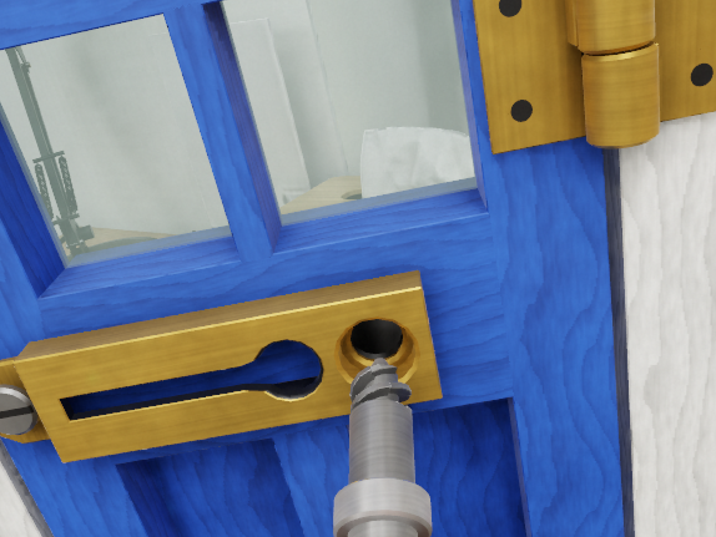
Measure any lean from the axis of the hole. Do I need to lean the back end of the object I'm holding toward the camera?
Yes.
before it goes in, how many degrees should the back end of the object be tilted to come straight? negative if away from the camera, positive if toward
+21.8°
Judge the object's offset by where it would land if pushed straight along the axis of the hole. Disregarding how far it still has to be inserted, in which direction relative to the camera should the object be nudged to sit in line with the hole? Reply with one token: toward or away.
away
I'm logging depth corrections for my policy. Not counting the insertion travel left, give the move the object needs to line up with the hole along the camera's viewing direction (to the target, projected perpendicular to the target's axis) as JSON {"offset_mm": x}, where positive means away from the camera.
{"offset_mm": 9.1}
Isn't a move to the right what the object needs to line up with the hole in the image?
No
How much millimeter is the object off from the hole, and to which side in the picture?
0.7 mm to the right
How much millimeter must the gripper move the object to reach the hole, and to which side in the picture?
0.7 mm to the left
